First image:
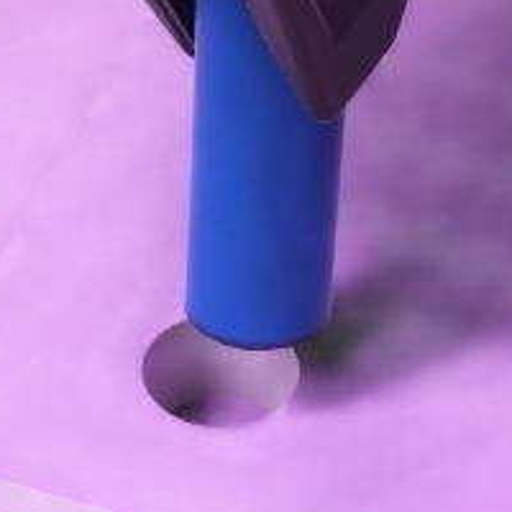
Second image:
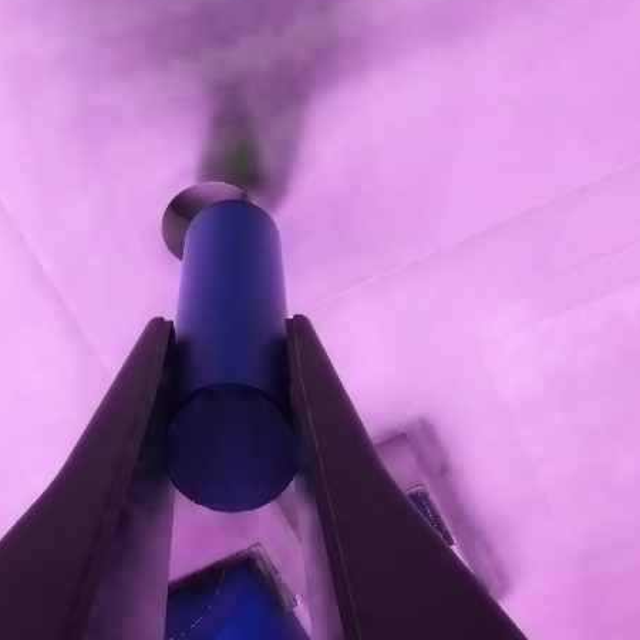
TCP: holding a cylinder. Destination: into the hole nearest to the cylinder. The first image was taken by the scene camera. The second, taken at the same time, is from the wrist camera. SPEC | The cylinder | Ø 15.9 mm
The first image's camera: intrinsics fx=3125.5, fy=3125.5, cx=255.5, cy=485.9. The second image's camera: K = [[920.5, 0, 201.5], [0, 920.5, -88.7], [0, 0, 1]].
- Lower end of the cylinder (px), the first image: [257, 311]
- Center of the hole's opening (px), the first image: [220, 369]
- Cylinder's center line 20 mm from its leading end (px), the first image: [266, 154]
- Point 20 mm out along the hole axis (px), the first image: [220, 238]
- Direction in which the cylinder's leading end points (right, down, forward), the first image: [-0.05, 0.79, 0.61]
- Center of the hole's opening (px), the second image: [210, 225]
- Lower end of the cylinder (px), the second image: [232, 243]
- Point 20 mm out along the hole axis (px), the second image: [220, 302]
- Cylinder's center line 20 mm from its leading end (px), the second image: [232, 309]
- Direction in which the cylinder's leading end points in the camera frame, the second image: [0.04, -0.11, 0.99]
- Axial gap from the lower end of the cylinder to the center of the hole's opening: 9.3 mm
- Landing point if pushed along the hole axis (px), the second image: [227, 211]
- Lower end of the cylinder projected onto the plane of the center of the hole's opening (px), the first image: [256, 370]

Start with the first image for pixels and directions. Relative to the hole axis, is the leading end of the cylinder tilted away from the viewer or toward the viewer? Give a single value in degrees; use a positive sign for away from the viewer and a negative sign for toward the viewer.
-10.6

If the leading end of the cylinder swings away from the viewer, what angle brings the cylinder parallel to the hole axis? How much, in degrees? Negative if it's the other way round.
+10.6

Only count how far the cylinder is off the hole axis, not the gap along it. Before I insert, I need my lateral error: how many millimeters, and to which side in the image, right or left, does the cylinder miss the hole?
4.0 mm, right

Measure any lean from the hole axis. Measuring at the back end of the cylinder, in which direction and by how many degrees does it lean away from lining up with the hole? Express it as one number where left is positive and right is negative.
-2.0°

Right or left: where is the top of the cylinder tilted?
right
